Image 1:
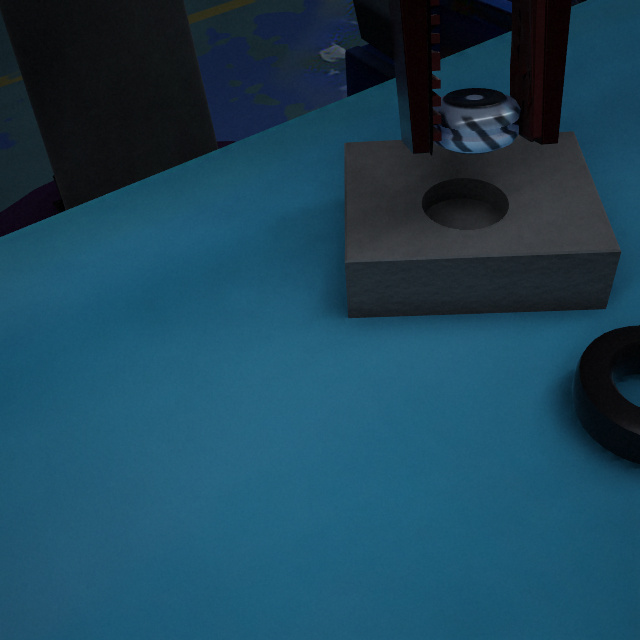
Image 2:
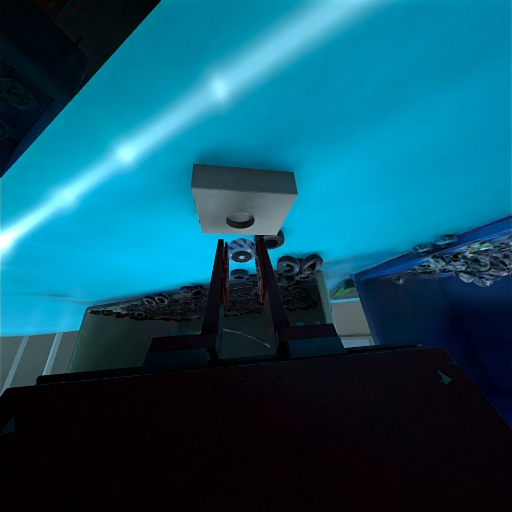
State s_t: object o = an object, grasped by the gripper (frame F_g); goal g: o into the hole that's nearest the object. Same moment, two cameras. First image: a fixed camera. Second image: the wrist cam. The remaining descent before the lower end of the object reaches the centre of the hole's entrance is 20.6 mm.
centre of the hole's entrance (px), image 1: (464, 203)
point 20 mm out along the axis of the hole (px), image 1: (469, 140)
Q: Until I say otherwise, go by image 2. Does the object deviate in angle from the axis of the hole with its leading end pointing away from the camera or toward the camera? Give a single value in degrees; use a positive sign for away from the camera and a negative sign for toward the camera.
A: 12
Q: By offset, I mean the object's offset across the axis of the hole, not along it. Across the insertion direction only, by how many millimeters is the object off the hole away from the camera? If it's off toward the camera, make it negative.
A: +2.5 mm
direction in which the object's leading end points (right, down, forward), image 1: [0.07, 0.84, 0.54]
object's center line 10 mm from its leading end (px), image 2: (241, 255)
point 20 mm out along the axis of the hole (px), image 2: (241, 242)
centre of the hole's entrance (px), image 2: (240, 221)
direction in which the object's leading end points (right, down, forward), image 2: [-0.08, -0.82, 0.56]
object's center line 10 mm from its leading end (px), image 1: (474, 104)
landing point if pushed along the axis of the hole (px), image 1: (467, 208)
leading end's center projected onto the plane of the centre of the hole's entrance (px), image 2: (240, 222)
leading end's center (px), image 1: (472, 143)
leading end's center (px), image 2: (241, 244)
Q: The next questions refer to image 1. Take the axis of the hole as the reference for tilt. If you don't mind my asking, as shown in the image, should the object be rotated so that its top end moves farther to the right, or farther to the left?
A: Its top end should move 2° farther to the right.
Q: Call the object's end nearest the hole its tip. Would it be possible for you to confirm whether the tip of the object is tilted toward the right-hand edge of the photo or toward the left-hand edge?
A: It is tilted toward the right-hand edge.
